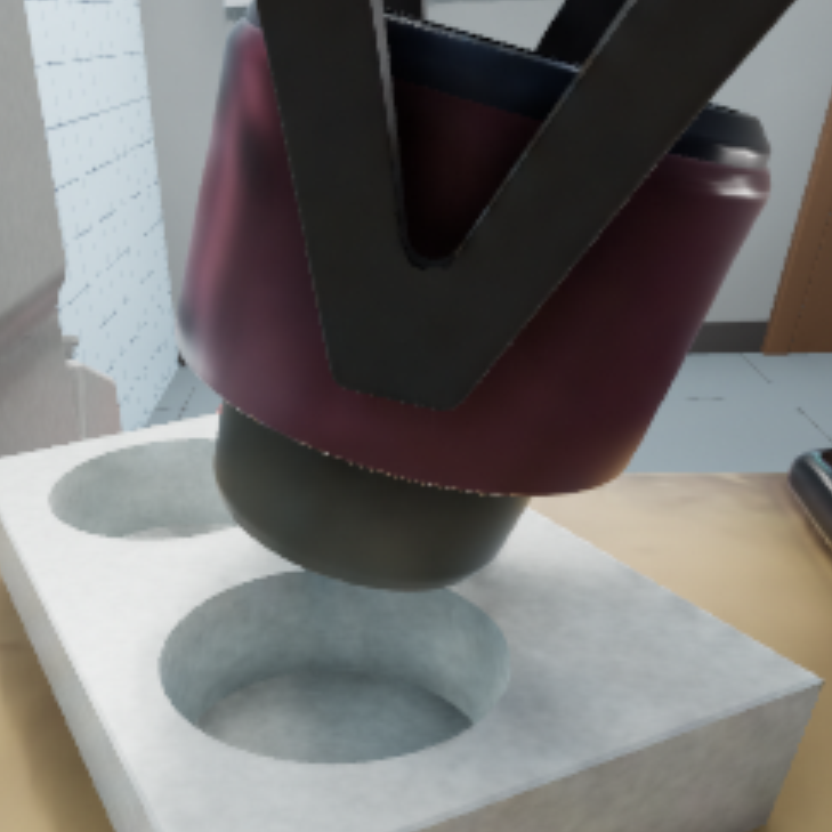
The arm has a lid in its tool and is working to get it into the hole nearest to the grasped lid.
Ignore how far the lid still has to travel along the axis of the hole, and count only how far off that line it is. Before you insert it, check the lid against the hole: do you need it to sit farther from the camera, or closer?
Closer

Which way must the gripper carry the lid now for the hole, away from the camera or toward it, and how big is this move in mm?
Toward the camera, 19 mm.

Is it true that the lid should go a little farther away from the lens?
No

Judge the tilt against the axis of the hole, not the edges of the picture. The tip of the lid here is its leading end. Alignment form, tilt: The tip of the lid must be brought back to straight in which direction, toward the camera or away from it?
The tip must be brought back 2° toward the camera.

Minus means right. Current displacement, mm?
-3 mm

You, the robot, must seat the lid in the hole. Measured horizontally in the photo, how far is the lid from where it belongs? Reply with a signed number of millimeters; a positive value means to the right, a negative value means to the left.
+3 mm

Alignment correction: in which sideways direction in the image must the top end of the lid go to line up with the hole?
Left
